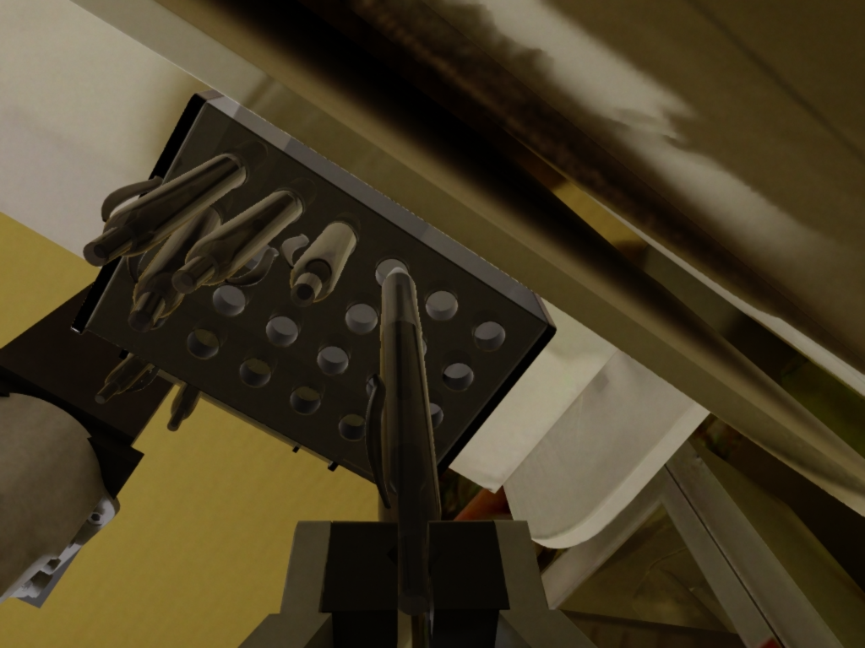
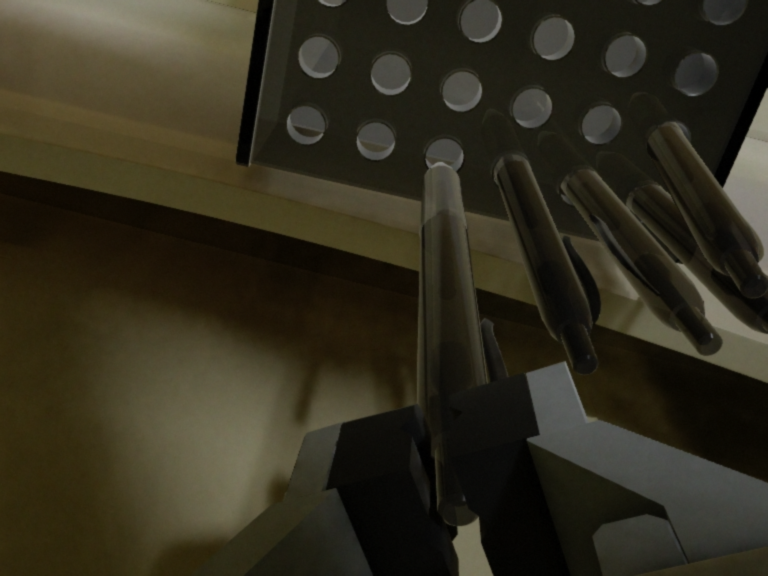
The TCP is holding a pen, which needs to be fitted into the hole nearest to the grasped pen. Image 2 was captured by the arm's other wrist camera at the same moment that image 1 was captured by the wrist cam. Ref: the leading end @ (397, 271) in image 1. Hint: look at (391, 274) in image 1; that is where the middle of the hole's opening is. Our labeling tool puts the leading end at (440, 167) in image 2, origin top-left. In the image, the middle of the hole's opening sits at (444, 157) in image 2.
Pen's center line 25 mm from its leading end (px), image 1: (399, 298)
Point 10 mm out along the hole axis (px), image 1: (391, 284)
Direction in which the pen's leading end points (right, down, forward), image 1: [-0.06, -0.39, 0.92]
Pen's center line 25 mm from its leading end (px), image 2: (441, 194)
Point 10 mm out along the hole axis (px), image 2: (446, 167)
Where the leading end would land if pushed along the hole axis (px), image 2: (439, 165)
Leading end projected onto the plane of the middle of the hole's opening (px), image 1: (397, 269)
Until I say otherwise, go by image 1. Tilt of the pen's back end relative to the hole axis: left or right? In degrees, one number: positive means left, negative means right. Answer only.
-1
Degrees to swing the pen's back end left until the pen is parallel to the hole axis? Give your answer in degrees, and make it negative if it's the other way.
+1
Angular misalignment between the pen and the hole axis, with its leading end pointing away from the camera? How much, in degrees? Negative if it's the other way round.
-1
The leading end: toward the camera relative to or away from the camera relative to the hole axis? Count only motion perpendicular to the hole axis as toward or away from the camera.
Toward
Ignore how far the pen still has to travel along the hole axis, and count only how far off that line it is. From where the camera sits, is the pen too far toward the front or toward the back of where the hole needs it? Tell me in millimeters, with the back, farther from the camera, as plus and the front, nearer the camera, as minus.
-1.8 mm
